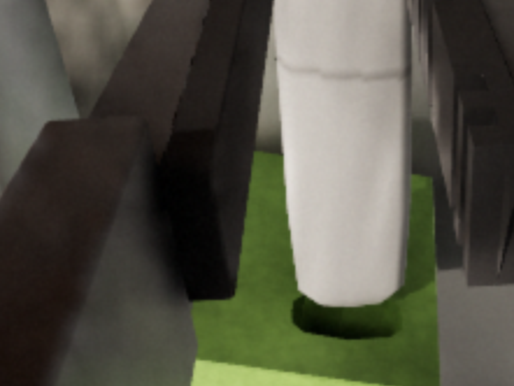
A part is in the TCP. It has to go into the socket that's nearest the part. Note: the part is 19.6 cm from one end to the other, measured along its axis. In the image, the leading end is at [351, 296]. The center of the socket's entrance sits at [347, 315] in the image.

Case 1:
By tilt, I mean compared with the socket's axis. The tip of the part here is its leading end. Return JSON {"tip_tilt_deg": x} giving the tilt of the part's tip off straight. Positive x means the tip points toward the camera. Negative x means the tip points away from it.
{"tip_tilt_deg": -7}

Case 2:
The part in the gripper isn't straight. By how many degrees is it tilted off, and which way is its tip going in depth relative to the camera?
7°, tip away from the camera

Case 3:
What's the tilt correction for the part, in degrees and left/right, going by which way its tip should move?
7° left

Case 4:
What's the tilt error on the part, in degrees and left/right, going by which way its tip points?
7° right

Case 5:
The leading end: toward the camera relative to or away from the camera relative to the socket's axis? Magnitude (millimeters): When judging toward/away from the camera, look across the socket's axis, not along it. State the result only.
2.0 mm away

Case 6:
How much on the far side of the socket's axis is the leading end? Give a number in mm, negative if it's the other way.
2.0

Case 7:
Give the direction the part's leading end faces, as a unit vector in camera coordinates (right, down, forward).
[0.00, 0.78, 0.63]

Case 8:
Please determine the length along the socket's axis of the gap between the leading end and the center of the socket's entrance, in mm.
3.0

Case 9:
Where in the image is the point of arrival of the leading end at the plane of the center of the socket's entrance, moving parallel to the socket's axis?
[349, 306]

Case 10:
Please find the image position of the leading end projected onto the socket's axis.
[349, 304]
